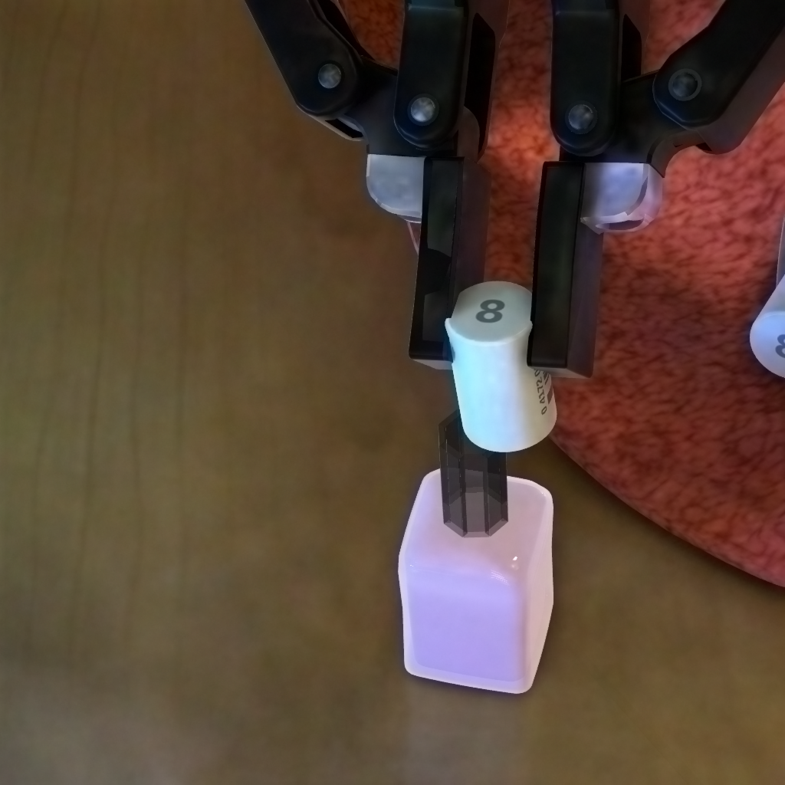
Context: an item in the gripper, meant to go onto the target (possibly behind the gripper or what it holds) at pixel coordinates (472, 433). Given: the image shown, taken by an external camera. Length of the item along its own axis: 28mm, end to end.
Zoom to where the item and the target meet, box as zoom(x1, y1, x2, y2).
zoom(390, 310, 640, 560)
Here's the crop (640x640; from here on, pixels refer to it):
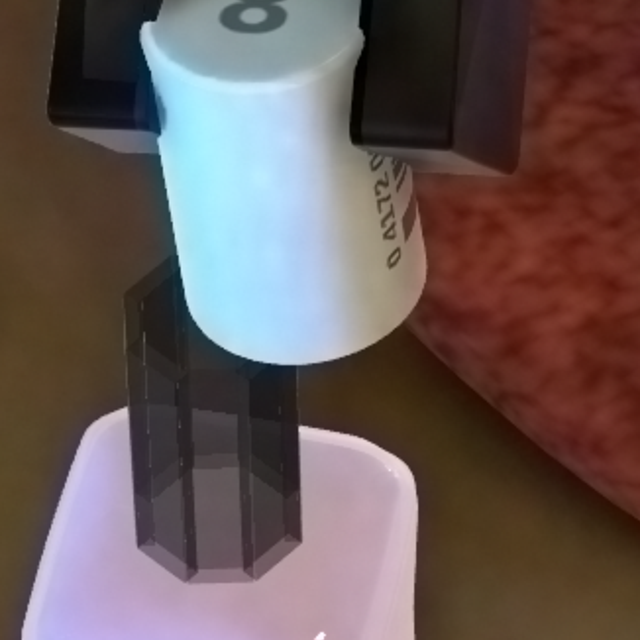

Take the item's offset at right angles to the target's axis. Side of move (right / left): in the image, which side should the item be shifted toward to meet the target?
Left

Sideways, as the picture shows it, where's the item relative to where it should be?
Too far right

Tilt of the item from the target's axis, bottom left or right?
Right

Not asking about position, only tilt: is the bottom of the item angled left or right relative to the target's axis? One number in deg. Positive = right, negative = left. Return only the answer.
6

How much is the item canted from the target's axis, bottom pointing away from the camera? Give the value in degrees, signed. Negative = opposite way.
-4

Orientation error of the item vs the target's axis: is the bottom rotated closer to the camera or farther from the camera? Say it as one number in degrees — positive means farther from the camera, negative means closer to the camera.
-4

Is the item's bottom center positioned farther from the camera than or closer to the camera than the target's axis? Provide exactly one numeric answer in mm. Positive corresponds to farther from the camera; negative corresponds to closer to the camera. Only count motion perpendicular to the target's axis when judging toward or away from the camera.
-2.2
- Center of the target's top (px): (209, 316)
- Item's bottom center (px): (306, 279)
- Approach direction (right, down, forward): [0.05, 0.66, 0.75]
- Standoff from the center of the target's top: 6.5 mm
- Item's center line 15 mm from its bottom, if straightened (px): (303, 141)
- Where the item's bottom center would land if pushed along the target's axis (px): (307, 336)
